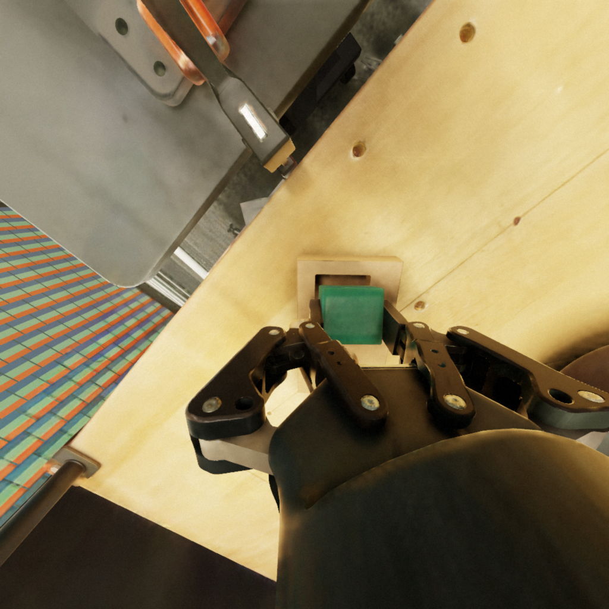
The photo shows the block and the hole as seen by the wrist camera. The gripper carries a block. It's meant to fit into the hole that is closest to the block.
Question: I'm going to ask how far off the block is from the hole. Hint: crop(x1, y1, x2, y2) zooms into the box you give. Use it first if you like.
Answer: crop(290, 250, 410, 370)
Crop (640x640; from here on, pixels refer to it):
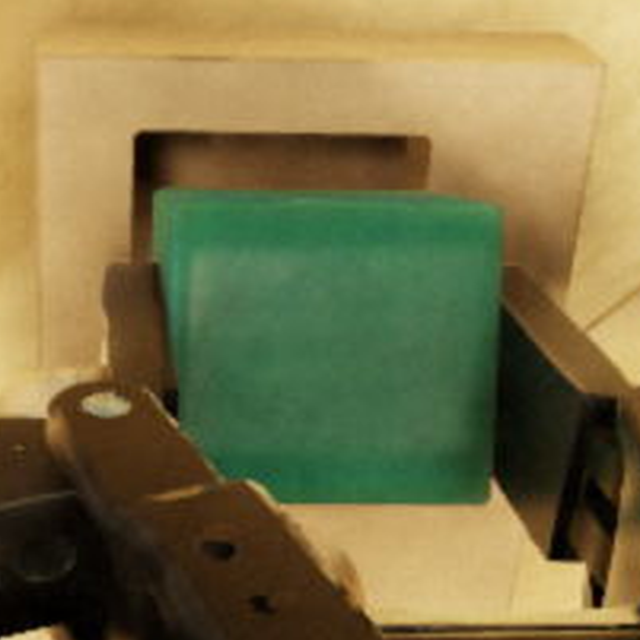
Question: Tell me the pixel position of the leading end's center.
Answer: (292, 322)
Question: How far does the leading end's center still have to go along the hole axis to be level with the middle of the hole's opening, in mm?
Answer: 11.1 mm
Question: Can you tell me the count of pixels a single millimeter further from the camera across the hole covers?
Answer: 6.3
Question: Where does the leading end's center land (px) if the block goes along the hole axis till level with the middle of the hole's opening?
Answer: (283, 290)
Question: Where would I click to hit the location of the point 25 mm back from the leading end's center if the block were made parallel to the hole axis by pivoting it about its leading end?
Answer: (315, 409)
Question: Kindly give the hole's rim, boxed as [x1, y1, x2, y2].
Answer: [127, 129, 433, 384]
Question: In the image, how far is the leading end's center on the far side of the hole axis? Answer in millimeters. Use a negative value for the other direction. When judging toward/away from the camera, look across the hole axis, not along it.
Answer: 4.8
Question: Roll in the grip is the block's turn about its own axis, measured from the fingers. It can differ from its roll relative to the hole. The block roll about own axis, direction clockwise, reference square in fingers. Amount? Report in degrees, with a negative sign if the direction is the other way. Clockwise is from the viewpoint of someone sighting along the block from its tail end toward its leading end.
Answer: 1
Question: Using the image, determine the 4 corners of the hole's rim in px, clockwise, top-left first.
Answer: (133, 129), (433, 135), (402, 384), (127, 376)
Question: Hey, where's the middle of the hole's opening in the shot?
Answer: (273, 262)
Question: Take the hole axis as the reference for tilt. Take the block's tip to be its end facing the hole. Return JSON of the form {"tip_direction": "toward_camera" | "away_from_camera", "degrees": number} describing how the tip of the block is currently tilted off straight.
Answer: {"tip_direction": "away_from_camera", "degrees": 15}
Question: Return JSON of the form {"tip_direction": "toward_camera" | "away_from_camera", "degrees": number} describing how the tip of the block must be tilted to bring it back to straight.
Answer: {"tip_direction": "toward_camera", "degrees": 15}
